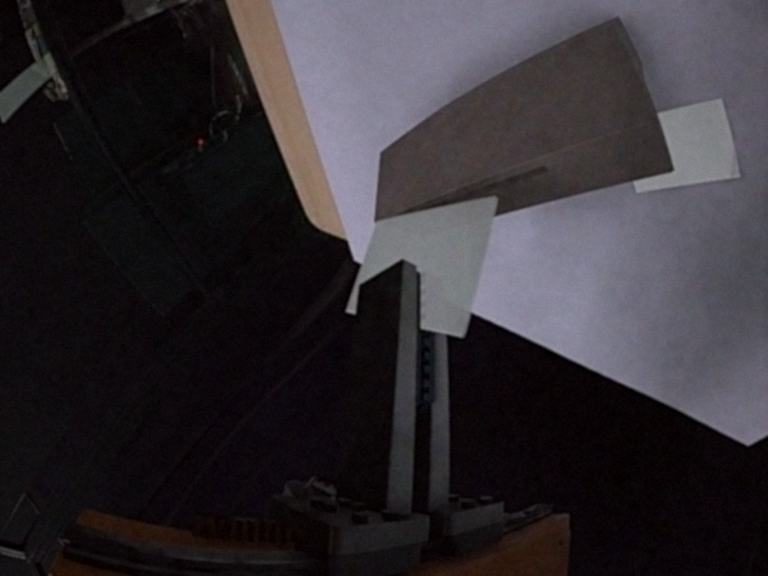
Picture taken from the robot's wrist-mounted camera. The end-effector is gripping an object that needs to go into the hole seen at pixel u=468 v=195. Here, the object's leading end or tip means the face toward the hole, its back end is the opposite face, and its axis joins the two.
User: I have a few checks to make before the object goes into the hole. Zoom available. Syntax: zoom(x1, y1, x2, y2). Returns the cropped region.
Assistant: zoom(260, 20, 580, 340)
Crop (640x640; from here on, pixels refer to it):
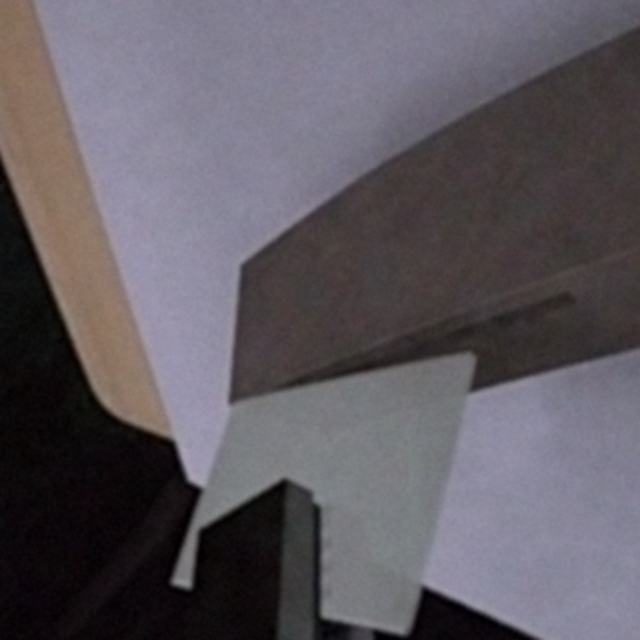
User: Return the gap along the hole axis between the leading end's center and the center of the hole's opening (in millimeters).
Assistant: 7.7 mm
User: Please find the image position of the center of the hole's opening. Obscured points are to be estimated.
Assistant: [416, 350]
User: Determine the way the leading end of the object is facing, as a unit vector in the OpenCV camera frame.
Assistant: [0.29, -0.94, 0.16]
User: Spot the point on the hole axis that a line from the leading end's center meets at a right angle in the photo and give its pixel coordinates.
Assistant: [417, 389]
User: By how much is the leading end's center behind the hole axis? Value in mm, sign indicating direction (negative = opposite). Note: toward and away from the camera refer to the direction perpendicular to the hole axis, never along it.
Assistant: -2.9
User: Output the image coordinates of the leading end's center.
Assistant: [332, 381]
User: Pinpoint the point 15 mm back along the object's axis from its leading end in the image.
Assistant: [309, 459]
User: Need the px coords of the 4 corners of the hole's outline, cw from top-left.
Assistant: [294, 390], [567, 291], [580, 302], [309, 395]
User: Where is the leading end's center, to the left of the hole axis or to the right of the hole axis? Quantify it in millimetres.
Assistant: left, 14.9 mm
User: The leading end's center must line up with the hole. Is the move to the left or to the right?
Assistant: right
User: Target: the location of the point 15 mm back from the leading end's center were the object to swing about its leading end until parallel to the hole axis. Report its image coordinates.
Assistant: [329, 463]
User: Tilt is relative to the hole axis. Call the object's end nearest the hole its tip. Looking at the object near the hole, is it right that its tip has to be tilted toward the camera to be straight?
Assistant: Yes
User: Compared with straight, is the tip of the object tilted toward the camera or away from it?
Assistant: The tip is tilted 3° away from the camera.
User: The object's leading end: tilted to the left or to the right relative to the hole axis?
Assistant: right
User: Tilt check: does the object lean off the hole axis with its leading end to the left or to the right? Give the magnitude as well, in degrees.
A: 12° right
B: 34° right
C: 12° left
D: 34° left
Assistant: A
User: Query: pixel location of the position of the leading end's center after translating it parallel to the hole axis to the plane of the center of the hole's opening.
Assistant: [334, 341]
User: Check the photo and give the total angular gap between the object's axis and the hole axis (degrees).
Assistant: 13°
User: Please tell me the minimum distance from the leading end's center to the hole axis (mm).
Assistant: 15.2 mm
